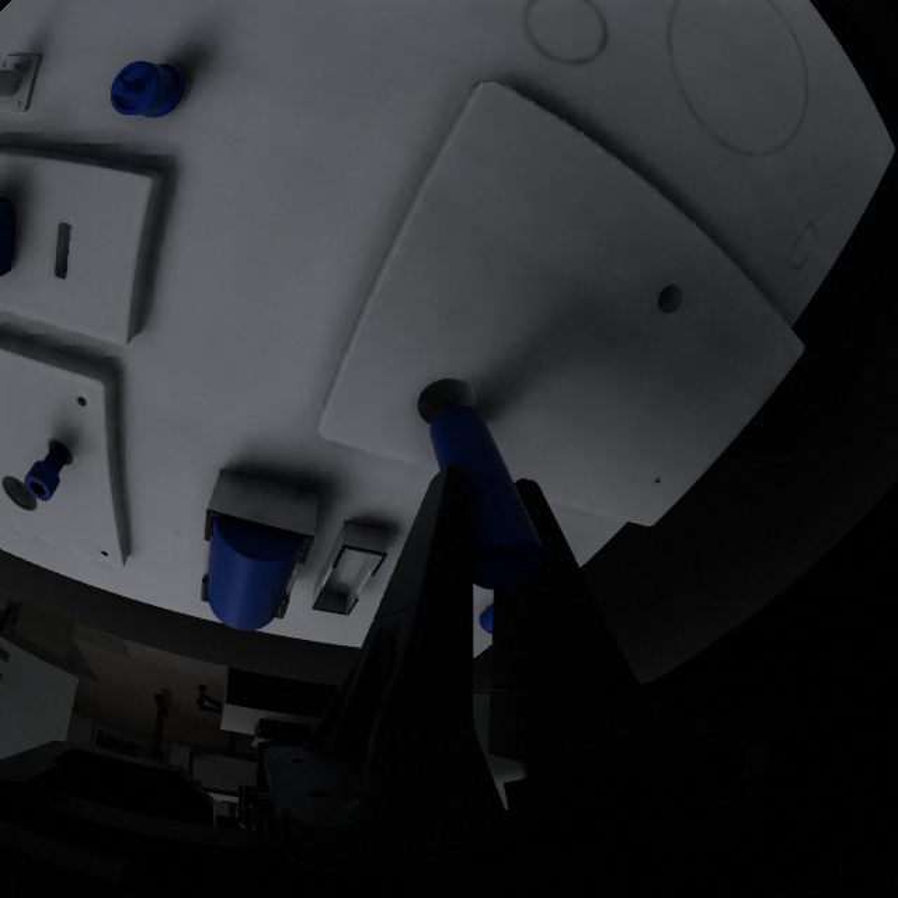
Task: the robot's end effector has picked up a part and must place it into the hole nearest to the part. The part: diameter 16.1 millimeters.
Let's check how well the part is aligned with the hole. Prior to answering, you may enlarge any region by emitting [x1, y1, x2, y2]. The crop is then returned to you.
[360, 320, 630, 590]
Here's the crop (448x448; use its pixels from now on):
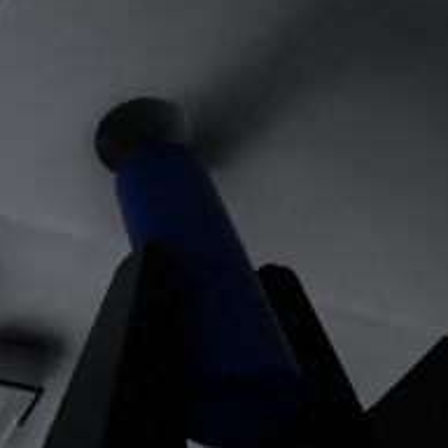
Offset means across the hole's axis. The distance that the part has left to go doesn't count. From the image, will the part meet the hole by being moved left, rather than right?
Yes
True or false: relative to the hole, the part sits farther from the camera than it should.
True
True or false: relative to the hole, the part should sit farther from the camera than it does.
False
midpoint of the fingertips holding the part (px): (192, 263)
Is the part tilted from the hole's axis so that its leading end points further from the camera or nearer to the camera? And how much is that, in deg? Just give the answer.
further, 1°
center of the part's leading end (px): (160, 180)
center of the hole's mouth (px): (144, 139)
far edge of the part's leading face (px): (169, 215)
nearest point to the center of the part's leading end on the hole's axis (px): (148, 156)
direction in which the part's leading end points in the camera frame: [-0.20, -0.61, 0.77]
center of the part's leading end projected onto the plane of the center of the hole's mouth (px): (156, 163)
